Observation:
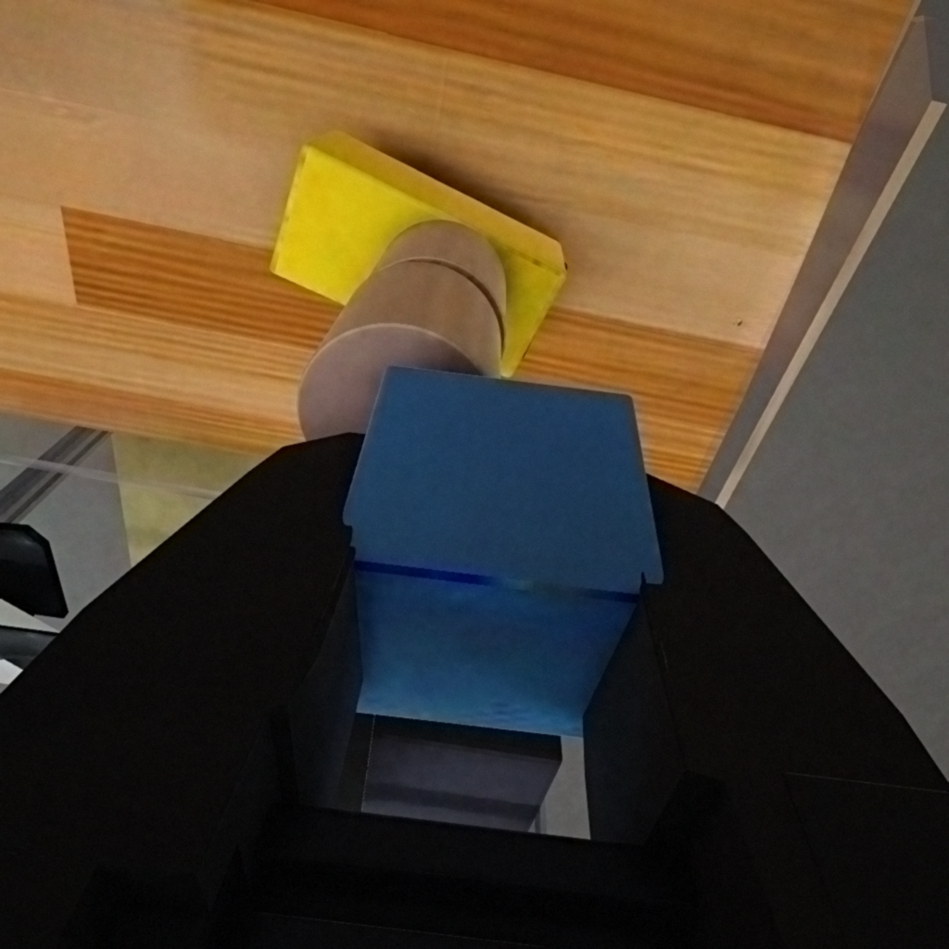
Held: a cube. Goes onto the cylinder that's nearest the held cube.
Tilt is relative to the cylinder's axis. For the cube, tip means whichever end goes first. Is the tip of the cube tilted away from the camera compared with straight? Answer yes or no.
no
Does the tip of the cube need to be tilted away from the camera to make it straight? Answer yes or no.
yes
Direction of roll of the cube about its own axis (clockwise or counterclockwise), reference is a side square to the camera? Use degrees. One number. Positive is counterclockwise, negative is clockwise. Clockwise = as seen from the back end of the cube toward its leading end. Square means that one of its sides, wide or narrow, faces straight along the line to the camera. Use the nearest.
-4
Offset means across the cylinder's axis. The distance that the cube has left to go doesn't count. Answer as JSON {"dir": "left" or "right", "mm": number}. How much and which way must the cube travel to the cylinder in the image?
{"dir": "left", "mm": 14.1}
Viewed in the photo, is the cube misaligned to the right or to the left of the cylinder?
Right
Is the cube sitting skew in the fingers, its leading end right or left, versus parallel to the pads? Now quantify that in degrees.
0°
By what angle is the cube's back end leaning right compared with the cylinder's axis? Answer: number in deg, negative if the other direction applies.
0
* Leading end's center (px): [494, 468]
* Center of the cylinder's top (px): [397, 422]
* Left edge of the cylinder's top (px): [294, 405]
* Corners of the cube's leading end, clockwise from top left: [385, 360], [633, 391], [577, 551], [386, 527]
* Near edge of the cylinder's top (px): [407, 324]
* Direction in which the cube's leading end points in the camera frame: [0.08, -0.71, 0.70]
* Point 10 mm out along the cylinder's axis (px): [386, 460]
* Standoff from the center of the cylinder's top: 8.0 mm
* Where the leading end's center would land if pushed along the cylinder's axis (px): [495, 437]
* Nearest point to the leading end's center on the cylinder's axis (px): [388, 451]
